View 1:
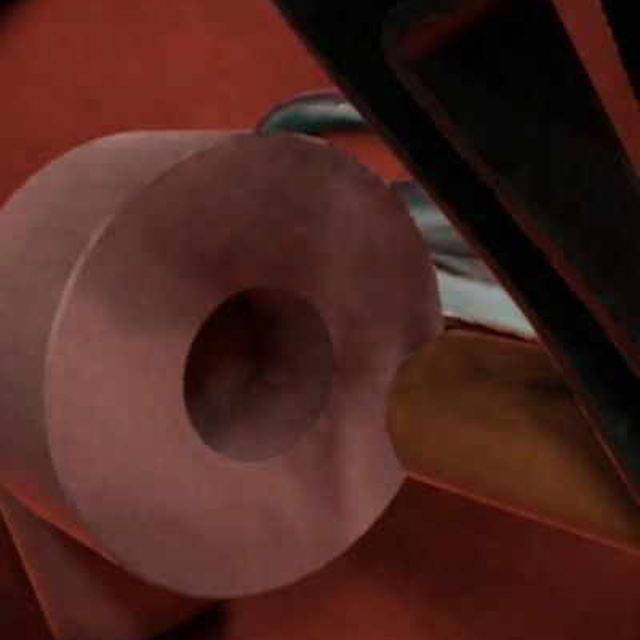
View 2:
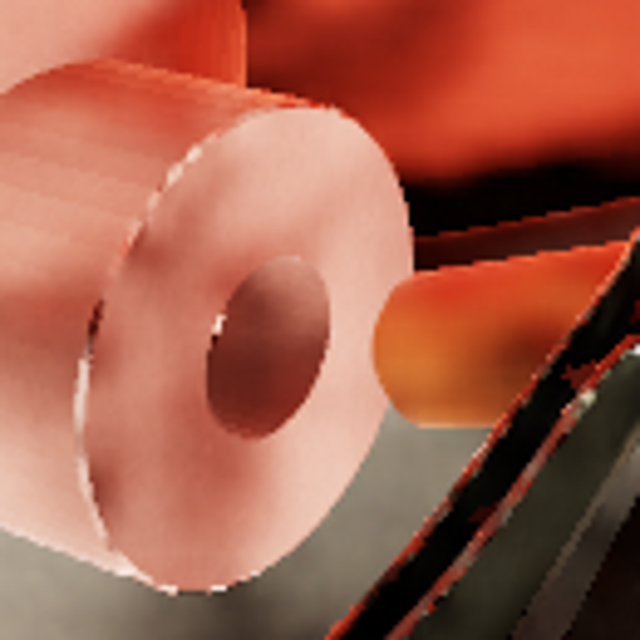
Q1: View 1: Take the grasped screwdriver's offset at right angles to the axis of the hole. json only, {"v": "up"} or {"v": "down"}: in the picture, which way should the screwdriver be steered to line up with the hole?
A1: {"v": "down"}
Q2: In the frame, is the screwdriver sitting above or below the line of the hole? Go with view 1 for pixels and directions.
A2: Above
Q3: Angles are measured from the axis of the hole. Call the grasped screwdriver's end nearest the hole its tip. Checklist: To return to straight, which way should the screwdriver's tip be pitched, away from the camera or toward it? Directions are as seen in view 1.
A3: The tip should be pitched 20° away from the camera.
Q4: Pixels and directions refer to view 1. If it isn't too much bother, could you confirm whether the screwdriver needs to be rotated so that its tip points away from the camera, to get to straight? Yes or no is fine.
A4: Yes
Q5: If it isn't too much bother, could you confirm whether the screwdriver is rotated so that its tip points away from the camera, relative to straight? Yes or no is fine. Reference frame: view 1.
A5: No
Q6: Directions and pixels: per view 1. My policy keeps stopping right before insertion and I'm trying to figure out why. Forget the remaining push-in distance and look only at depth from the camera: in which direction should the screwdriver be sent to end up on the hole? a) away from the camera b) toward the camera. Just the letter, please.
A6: b
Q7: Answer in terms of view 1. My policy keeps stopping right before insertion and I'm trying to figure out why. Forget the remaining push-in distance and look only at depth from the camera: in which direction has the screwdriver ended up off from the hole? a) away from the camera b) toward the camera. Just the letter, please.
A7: a
